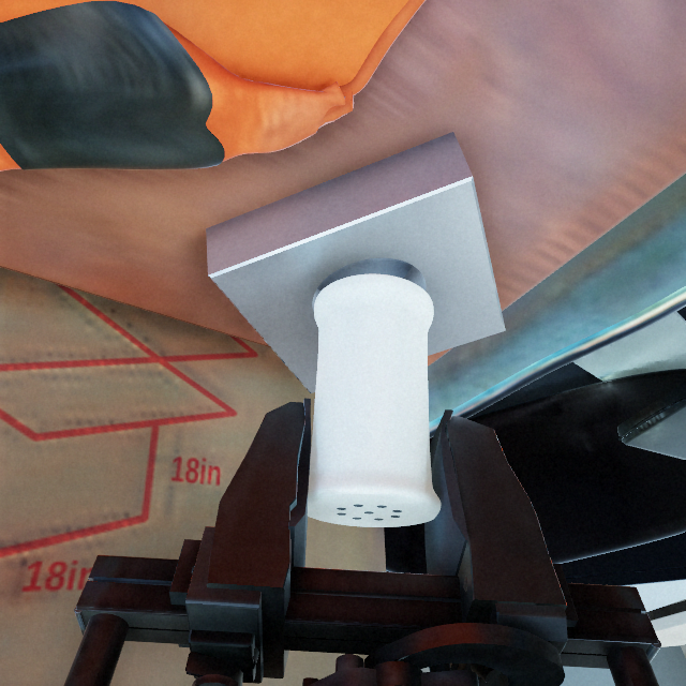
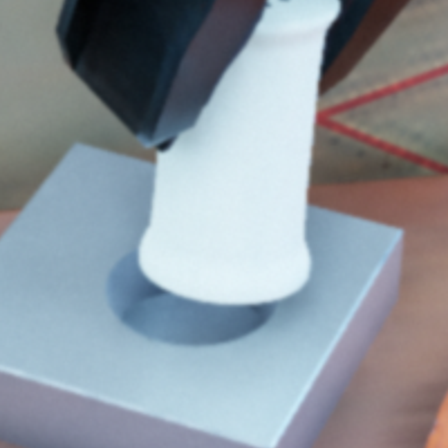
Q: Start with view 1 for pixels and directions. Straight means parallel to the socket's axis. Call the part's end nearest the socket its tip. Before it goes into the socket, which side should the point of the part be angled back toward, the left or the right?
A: It should be angled back toward the left.
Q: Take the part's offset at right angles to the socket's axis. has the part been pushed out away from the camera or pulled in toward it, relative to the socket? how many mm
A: pulled in toward the camera, 6.2 mm
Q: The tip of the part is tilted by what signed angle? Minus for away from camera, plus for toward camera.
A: +4°
